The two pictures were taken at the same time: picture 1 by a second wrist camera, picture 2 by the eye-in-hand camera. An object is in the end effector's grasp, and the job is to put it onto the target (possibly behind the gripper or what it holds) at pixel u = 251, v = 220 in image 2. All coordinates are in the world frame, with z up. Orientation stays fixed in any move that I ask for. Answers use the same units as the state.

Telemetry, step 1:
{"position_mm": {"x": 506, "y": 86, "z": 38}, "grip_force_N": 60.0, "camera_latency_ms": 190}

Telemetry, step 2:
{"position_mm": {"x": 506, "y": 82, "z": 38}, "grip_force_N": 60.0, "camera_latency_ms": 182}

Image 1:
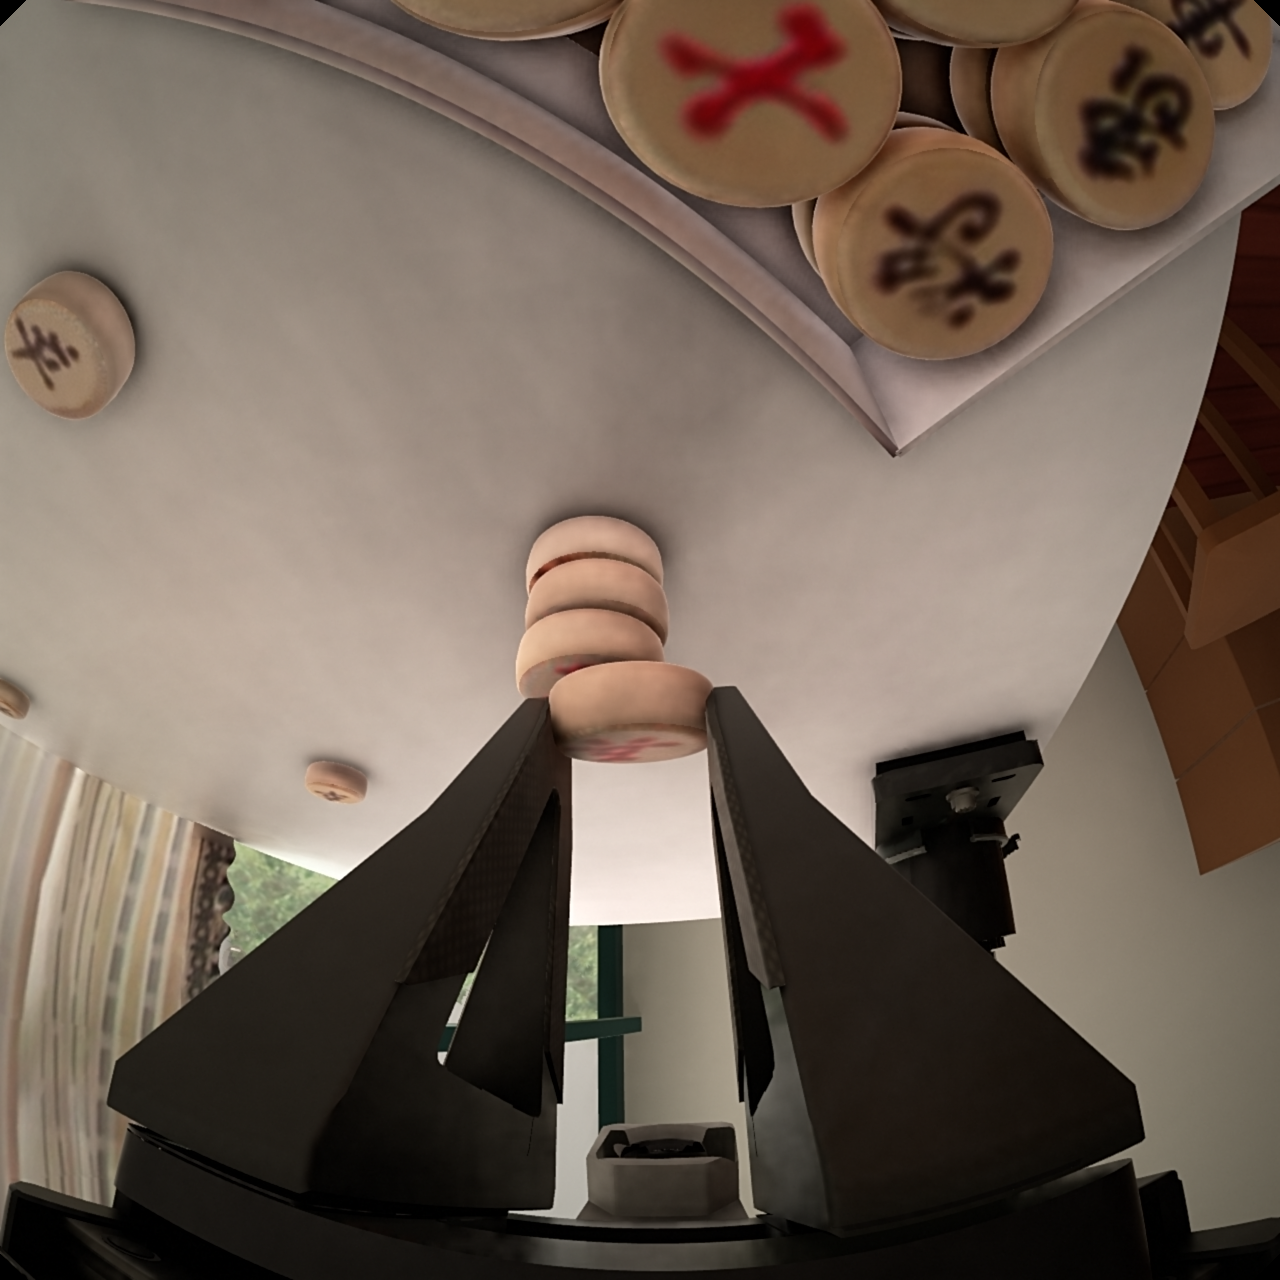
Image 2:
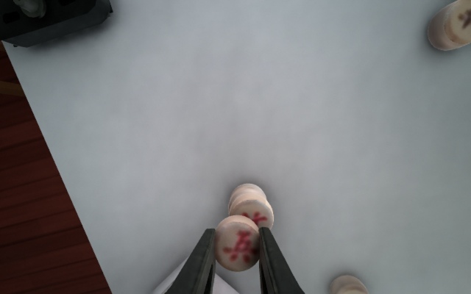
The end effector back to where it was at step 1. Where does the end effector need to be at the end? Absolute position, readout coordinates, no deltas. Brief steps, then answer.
Now at {"x": 506, "y": 82, "z": 38}
Move by {"x": 0, "y": 4, "z": 0}
x: 506 + 0 = 506
y: 82 + 4 = 86
z: 38 + 0 = 38
Answer: {"x": 506, "y": 86, "z": 38}
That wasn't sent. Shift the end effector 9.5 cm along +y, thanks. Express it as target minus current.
{"x": 0, "y": 95, "z": 0}
